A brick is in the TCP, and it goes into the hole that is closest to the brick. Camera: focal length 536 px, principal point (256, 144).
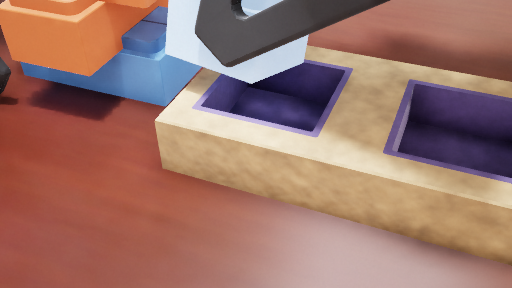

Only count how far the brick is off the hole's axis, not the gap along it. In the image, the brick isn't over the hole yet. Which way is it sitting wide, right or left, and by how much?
Left, 12 mm
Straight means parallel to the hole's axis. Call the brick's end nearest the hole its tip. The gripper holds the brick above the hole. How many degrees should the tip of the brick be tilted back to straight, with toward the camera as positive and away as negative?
-13°
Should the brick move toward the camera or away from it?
toward
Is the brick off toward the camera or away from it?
away
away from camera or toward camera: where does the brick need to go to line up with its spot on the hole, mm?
toward camera, 7 mm
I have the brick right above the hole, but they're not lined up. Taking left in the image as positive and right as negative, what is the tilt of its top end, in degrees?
-9°
